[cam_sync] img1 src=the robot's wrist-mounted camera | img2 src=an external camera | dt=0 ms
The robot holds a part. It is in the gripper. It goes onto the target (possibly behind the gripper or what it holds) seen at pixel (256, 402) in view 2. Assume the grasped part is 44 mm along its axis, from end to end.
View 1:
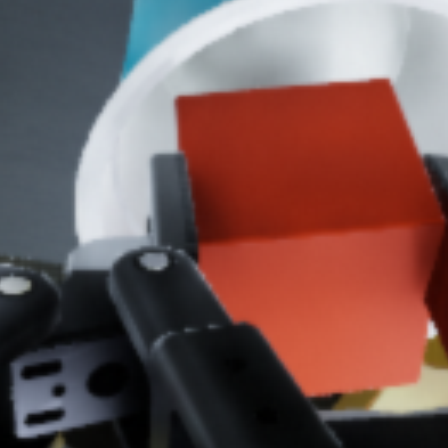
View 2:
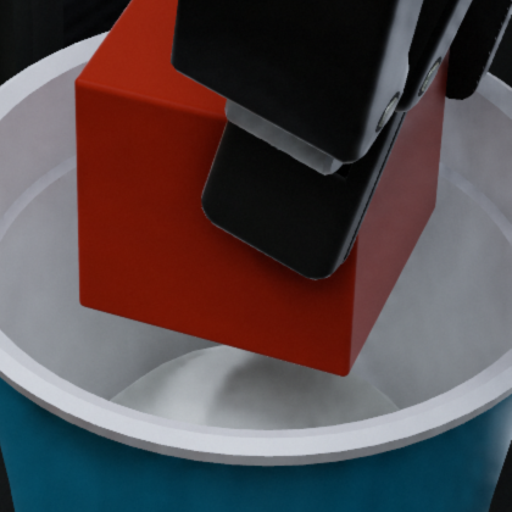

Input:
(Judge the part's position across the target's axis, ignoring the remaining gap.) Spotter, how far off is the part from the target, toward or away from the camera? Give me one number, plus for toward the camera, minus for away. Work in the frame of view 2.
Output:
-8.3 mm
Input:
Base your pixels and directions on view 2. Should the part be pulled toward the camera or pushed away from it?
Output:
pulled
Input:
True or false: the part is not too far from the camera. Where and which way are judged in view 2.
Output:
False
